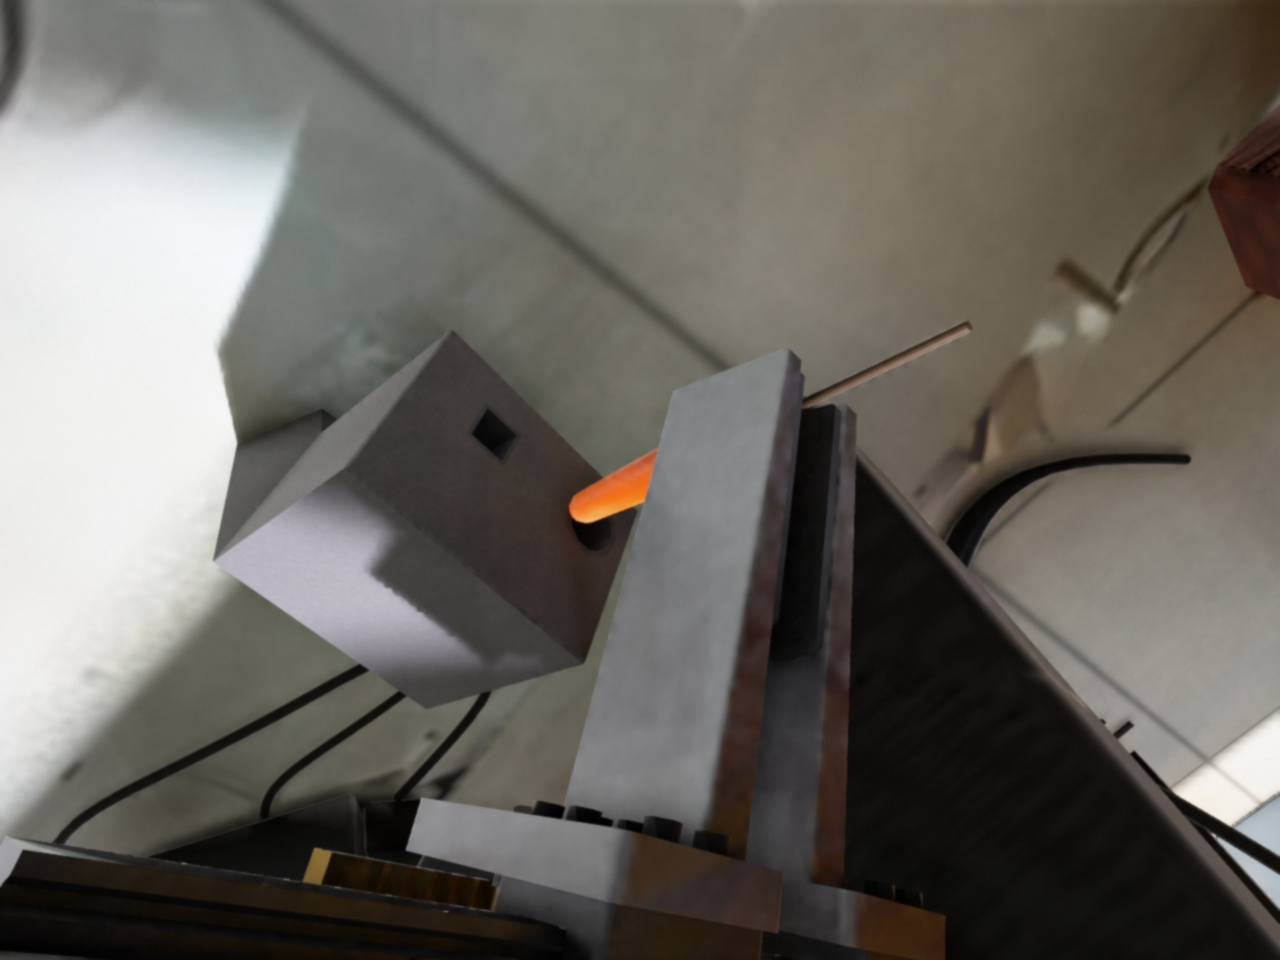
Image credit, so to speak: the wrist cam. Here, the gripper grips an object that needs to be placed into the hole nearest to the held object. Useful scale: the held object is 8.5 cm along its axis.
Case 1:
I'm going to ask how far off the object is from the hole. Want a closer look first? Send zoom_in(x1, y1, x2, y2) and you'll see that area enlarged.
zoom_in(490, 450, 680, 640)
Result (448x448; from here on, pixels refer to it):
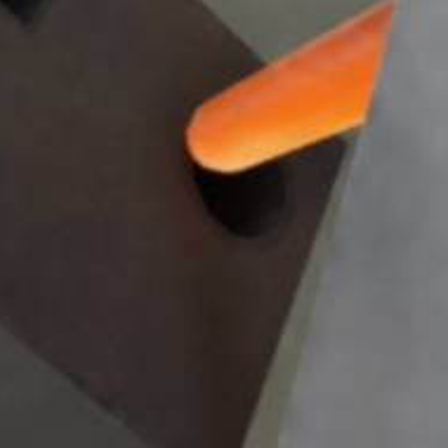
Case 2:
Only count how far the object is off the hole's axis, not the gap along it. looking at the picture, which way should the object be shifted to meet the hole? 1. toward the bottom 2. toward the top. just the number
1
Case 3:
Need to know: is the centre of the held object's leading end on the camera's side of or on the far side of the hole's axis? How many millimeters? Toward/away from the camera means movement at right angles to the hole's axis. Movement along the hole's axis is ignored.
4 mm to the camera's side
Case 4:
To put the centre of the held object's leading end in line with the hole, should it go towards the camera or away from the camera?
away
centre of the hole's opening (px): [239, 177]
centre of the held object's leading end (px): [207, 143]
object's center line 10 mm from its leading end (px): [285, 106]
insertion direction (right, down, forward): [-0.73, 0.34, 0.60]
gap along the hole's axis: 2 mm
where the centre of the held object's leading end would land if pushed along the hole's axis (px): [193, 149]
